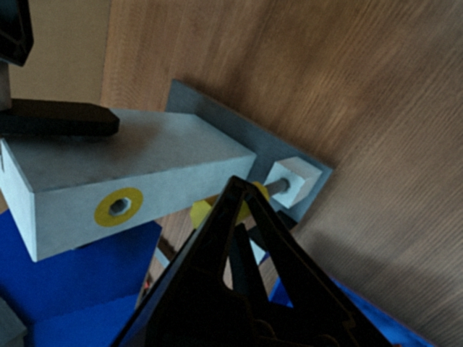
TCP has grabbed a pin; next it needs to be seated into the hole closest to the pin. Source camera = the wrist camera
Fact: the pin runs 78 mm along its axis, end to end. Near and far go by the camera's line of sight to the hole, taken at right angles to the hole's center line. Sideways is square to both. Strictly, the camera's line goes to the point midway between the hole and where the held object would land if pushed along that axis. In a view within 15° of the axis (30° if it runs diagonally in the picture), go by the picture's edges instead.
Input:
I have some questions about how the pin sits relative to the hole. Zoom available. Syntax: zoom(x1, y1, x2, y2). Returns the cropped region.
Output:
zoom(230, 130, 330, 230)
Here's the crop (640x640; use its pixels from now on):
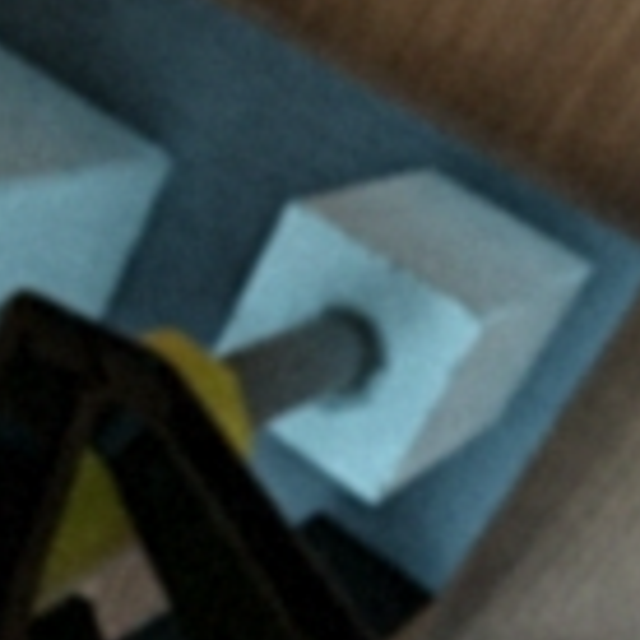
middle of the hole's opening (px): [332, 352]
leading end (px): [343, 345]
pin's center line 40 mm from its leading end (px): [144, 434]
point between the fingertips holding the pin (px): [9, 423]
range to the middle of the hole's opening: 15.8 cm
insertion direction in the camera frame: [0.60, -0.15, 0.78]
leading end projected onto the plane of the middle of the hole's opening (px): [344, 344]
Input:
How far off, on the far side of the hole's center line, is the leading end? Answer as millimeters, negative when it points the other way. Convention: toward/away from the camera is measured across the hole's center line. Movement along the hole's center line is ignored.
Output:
-1.7
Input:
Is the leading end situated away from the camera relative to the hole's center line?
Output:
no
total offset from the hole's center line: 1.7 mm
